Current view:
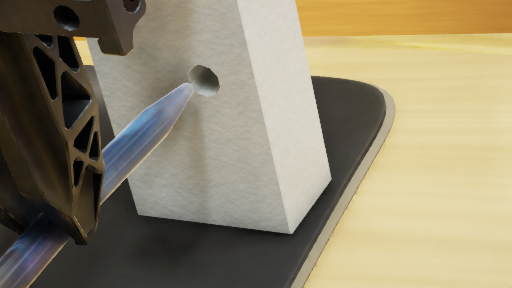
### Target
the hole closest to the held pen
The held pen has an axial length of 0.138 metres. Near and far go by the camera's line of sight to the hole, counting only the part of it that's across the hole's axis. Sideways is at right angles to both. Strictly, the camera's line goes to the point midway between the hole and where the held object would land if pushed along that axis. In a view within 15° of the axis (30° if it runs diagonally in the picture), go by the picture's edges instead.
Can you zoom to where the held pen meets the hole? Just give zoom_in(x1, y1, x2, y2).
zoom_in(100, 50, 230, 180)
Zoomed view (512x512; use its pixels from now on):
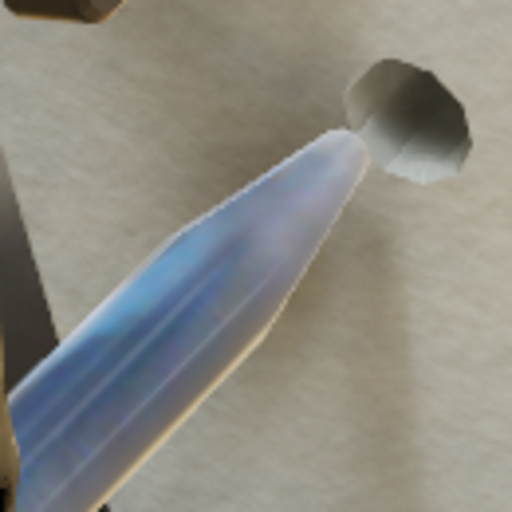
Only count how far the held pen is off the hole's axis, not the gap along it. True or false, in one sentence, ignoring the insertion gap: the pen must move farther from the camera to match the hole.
False, it must not move farther from the camera.
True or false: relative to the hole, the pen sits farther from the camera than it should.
True
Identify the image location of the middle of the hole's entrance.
[407, 121]
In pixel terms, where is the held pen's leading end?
[347, 151]
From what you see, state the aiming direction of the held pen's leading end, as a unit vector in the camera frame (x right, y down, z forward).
[0.43, -0.54, 0.72]
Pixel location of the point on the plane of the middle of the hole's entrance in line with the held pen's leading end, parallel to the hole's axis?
[374, 122]
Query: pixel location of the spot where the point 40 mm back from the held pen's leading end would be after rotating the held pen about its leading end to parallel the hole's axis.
[70, 442]
